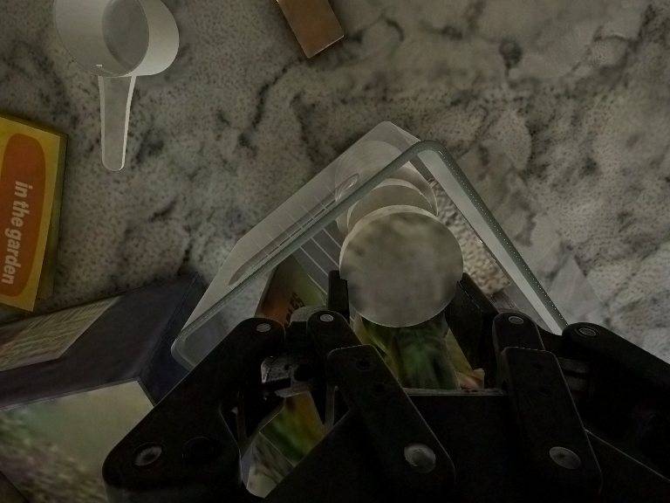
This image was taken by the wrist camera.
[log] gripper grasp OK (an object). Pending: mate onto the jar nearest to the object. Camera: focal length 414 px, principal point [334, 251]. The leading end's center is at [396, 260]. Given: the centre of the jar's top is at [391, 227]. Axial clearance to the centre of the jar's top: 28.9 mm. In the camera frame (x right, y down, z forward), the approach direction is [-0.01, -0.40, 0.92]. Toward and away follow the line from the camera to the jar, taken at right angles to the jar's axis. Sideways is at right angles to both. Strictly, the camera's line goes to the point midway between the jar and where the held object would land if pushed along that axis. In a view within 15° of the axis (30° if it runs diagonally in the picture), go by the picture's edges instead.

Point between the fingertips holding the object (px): [394, 289]
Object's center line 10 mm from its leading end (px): [400, 269]
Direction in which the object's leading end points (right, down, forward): [-0.01, -0.30, 0.95]
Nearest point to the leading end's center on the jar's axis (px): [401, 252]
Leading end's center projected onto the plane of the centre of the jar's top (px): [387, 234]
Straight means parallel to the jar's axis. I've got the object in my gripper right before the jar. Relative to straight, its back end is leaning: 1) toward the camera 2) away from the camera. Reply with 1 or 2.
1
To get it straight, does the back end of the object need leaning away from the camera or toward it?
Away from the camera
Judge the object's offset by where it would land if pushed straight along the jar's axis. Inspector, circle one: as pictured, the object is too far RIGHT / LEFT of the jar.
Left
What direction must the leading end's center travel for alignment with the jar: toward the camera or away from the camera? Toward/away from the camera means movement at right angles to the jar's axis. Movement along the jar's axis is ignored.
Toward
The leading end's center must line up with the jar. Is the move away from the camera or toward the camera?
Toward
